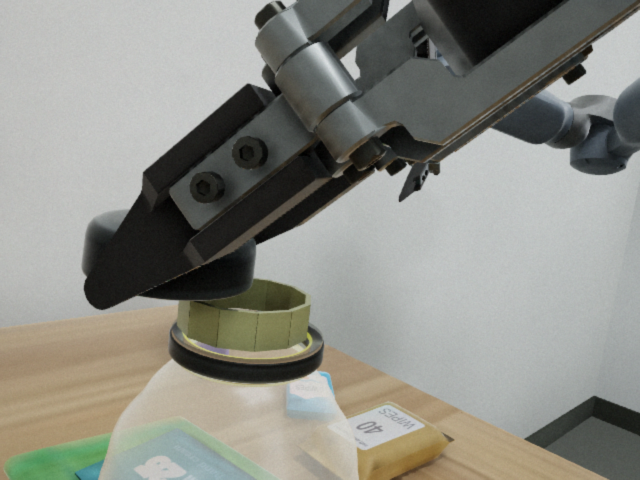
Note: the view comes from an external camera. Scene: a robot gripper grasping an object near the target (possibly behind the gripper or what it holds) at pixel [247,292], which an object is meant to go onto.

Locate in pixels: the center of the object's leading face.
(170, 274)

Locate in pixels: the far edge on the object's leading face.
(177, 254)

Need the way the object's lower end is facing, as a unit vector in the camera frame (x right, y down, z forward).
[-0.16, 0.97, 0.18]

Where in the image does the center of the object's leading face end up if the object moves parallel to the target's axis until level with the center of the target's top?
(168, 295)

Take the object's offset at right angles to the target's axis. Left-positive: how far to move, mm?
-20.0 mm

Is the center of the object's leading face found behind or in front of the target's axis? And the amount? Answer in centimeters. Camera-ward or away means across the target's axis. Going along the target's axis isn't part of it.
0.72 cm in front

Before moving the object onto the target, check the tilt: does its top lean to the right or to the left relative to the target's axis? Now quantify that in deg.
2.4° right

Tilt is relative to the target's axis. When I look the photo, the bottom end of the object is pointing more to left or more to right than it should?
left

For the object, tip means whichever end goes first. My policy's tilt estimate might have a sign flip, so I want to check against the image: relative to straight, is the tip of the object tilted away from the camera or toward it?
The tip is tilted away from the camera.

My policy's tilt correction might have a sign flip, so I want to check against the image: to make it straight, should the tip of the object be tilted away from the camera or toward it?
The tip should be tilted toward the camera.
